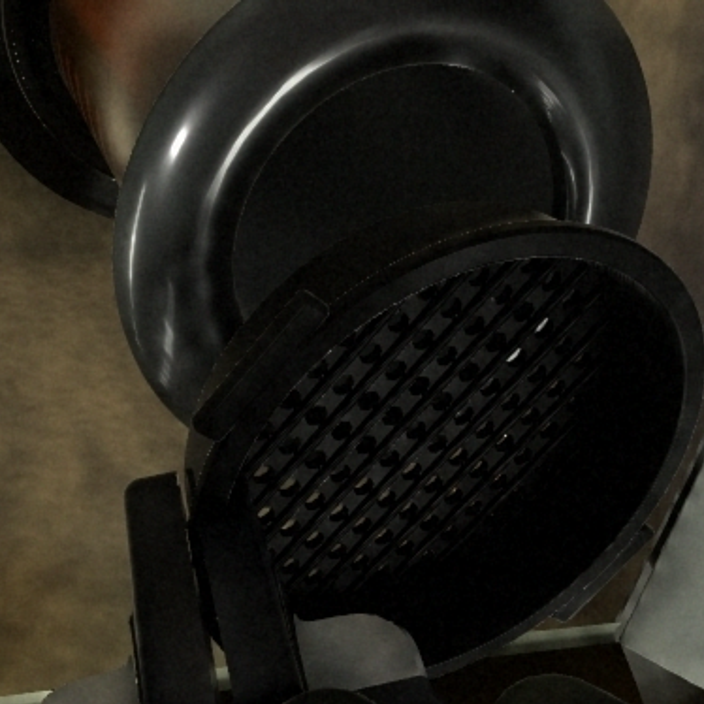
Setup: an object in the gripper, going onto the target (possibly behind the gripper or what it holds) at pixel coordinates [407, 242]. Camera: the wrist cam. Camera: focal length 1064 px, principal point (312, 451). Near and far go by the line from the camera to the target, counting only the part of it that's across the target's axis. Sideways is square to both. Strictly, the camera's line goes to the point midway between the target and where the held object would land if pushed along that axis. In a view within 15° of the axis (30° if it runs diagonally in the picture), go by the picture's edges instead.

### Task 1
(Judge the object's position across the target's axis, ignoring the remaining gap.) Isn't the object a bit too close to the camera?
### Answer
No
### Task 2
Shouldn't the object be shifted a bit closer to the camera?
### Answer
Yes
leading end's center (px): (405, 419)
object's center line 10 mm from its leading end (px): (437, 462)
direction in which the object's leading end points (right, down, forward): [-0.35, -0.57, 0.74]
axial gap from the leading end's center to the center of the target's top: 18 mm
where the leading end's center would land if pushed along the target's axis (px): (356, 353)
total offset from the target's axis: 18 mm
